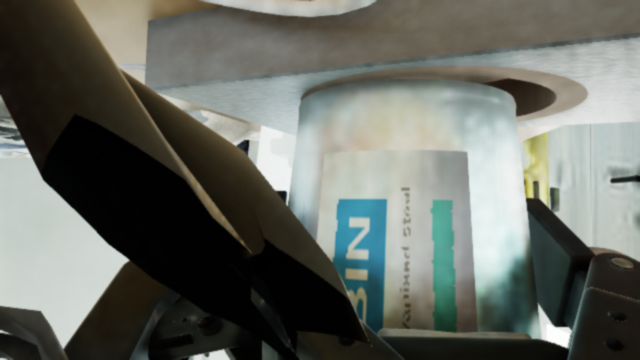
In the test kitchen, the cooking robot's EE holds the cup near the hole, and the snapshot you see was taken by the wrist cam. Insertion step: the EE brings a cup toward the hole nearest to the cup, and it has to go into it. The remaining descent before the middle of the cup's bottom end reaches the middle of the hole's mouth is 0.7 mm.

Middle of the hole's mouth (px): (435, 105)
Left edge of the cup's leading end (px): (301, 109)
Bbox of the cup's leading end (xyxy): [299, 78, 515, 126]
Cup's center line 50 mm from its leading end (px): (402, 270)
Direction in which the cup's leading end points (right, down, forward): [0.02, -1.00, 0.08]
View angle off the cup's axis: 77°
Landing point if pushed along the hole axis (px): (403, 104)
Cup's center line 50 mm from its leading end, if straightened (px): (401, 270)
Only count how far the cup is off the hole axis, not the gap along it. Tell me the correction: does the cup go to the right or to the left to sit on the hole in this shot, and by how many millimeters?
To the right, 9.6 millimeters
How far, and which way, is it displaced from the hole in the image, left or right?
9.6 mm left
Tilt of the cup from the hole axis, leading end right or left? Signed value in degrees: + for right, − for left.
0
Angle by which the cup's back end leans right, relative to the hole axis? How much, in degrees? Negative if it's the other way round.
0
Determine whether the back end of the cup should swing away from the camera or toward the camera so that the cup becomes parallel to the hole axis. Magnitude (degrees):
Away, 1°
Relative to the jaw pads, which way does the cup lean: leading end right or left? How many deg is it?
0°
